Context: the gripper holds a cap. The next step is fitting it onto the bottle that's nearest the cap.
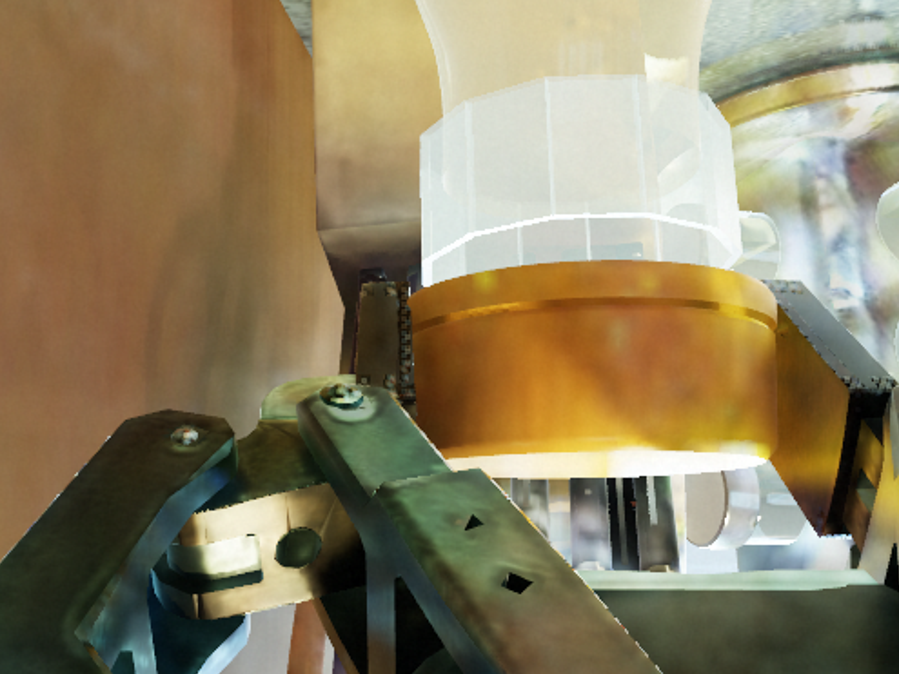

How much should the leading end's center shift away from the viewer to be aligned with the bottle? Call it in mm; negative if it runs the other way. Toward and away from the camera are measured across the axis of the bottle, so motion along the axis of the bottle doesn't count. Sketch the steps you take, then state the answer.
Leading end at (580,306), bottle at (575,271)
Gap along the axis ≈ 6.6 mm
Pushed straight on, it lands at (577,264)
Its miss has a component of 6.8 px toward the viewer
Scale that way ≈ 2.09 px/mm
Offset = 6.8 / 2.09 = 3.3 mm
Answer: 3.3

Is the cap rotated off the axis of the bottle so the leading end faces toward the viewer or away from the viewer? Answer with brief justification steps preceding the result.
Leading end at (580,306)
20 mm back along its center line: (584,441)
If it were straight, that would be at (589,440)
The difference has a component of 1.3 px away from the viewer
At about 1.14 px/mm, that's 1.3 / 1.14 = 1.1 mm
Its rear end leans asin(1.1 / 20) = 3° that way, so its leading end points toward the viewer
Answer: toward

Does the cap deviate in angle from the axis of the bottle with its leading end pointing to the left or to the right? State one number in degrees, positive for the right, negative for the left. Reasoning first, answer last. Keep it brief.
Leading end at (580,306)
20 mm back along its center line: (584,441)
If it were straight, that would be at (589,440)
The difference has a component of 4.8 px to the left
At about 7.07 px/mm, that's 4.8 / 7.07 = 0.7 mm
Its rear end leans asin(0.7 / 20) = 2° that way, so its leading end points to the right
Answer: 2
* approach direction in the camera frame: [-0.01, -0.97, 0.25]
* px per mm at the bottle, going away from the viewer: 2.0
